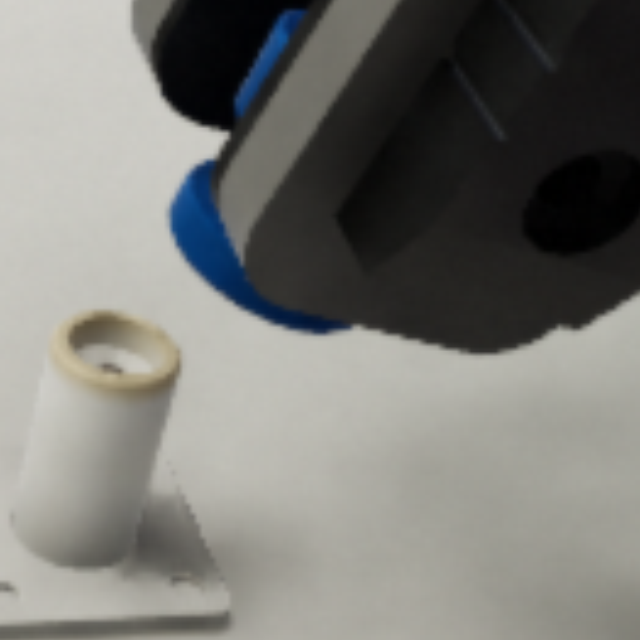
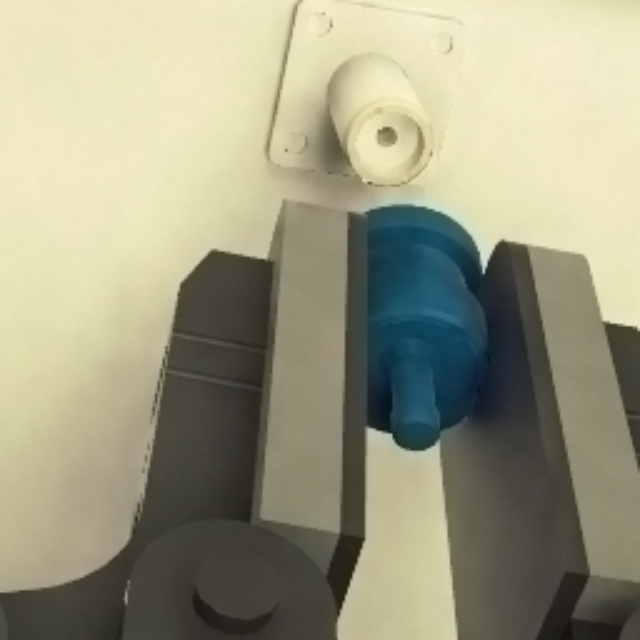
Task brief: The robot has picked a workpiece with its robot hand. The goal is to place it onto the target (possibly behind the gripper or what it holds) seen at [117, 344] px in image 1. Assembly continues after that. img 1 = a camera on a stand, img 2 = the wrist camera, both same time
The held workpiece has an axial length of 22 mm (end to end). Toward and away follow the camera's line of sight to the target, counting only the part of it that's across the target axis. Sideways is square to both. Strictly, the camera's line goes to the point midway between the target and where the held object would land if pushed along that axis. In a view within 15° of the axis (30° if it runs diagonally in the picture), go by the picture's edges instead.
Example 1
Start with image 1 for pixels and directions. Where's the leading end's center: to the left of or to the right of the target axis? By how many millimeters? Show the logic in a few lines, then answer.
Leading end at [262, 266], target at [117, 344]
Gap along the axis ≈ 4.4 mm
Pushed straight on, it lands at [246, 323]
Its miss has a component of 120.1 px to the right
Scale that way ≈ 16.0 px/mm
Offset = 120.1 / 16.0 = 7.5 mm
=> Right, 7.5 mm
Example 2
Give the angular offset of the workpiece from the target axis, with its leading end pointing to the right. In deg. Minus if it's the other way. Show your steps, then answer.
Leading end at [262, 266]
10 mm back along its center line: [340, 139]
If it were straight, that would be at [300, 128]
The difference has a component of 42.2 px to the right
At about 16.89 px/mm, that's 42.2 / 16.89 = 2.5 mm
Its back end leans asin(2.5 / 10) = 14° that way, so its leading end points to the left
=> -14
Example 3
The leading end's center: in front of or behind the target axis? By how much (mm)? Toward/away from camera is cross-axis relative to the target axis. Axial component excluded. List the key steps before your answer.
Image 1: leading end at [262, 266], target at [117, 344]
Image 2: leading end at [401, 264], target at [390, 145]
Let g be the gap along the axis, d the offset away from image 1's camera, and s the offset to the right in image 1
s ≈ 7.5 mm
In image 1 it looks 6.9 mm out along the axis: 0.83 g + 0.56 d - 0.02 s = 6.9
In image 2 it looks 9.9 mm out along the axis: 0.37 g + 0.82 d + 0.43 s = 9.9
Solving: g = 4.3 mm, d = 6.2 mm
=> Behind, 6.2 mm
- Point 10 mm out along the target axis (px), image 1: [148, 207]
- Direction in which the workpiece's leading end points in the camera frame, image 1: [-0.39, 0.77, 0.51]
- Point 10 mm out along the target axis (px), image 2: [410, 185]
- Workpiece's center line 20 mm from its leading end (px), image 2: [412, 420]
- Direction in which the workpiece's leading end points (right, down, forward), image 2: [0.00, -0.50, 0.86]
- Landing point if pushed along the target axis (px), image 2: [393, 244]
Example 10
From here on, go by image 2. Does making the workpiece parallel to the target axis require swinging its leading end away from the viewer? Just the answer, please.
Yes
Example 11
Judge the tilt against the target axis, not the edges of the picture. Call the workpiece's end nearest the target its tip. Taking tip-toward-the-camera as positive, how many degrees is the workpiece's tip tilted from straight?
9 degrees
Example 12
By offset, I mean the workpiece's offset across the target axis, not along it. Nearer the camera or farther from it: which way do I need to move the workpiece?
Nearer the camera.
